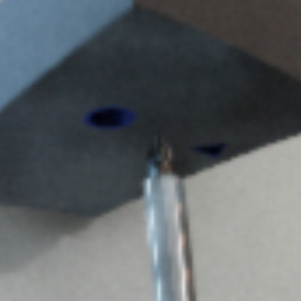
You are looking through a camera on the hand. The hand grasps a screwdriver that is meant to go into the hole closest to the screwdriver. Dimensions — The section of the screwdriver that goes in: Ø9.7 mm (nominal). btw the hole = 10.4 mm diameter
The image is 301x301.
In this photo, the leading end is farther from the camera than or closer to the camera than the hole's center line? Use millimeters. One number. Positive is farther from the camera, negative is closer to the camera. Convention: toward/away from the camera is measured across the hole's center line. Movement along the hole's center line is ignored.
-1
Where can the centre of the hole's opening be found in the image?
(110, 118)
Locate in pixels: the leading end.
(157, 137)
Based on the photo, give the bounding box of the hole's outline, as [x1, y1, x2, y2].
[88, 108, 131, 127]
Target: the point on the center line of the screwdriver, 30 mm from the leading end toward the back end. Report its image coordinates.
(170, 248)
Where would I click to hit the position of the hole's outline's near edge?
(108, 108)
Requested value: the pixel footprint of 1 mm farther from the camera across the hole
1.8
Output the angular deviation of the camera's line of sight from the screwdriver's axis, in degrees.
64°
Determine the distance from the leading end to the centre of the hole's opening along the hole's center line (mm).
7 mm
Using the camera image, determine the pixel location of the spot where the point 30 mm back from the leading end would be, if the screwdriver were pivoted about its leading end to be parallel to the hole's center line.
(169, 248)
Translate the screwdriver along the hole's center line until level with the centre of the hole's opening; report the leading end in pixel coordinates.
(154, 112)
